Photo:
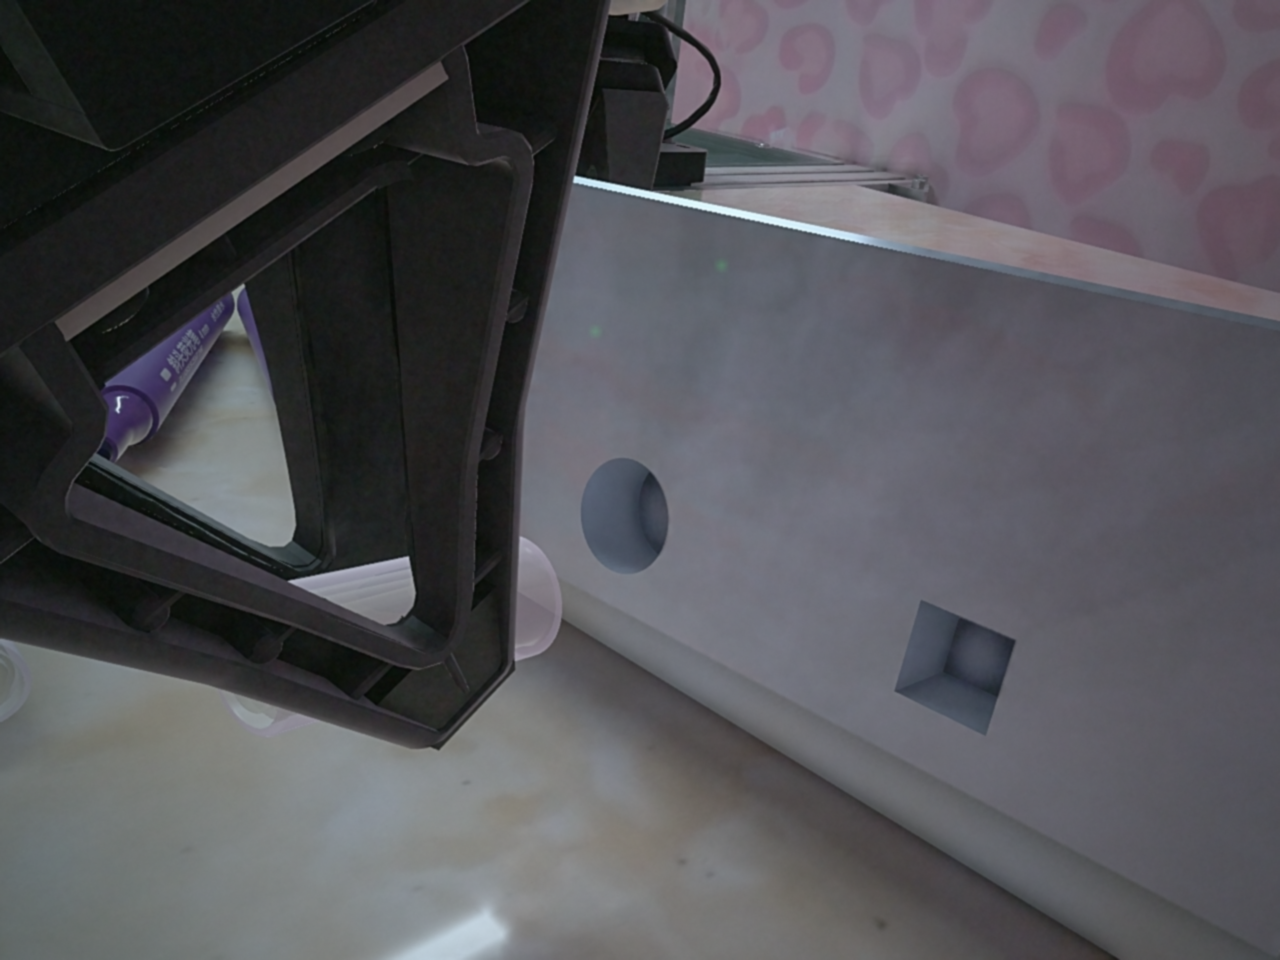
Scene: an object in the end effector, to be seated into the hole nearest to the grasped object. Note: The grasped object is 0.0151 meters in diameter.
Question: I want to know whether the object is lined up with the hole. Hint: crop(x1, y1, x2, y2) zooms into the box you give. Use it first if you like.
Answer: crop(310, 420, 740, 850)
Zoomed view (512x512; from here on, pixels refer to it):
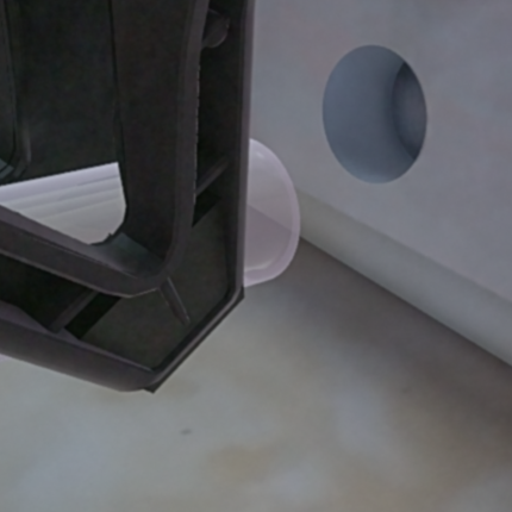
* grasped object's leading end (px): [249, 208]
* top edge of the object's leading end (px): [236, 137]
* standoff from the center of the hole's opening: 25.3 mm
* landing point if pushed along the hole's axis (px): [405, 182]
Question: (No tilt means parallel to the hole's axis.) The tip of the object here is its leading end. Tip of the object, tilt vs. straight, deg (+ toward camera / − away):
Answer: 2°
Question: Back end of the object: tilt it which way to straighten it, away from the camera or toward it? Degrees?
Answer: Toward the camera, 2°
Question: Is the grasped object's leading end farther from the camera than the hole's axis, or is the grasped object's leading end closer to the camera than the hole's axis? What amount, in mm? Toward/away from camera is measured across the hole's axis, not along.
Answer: closer, 3.7 mm
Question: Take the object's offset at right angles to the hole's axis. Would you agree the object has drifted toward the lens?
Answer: Yes
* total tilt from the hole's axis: 4°
